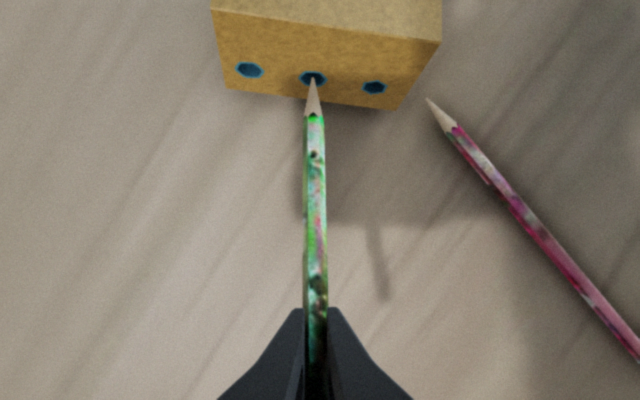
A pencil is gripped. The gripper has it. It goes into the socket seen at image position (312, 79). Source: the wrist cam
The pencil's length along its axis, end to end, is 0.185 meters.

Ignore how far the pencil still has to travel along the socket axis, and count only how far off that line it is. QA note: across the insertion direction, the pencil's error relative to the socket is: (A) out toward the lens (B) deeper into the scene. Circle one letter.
A

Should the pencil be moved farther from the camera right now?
Yes

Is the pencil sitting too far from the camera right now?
No

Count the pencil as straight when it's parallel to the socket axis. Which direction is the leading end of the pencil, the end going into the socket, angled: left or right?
left

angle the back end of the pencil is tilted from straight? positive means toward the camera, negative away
+8.8°

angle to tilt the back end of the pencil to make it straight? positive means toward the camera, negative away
-8.8°
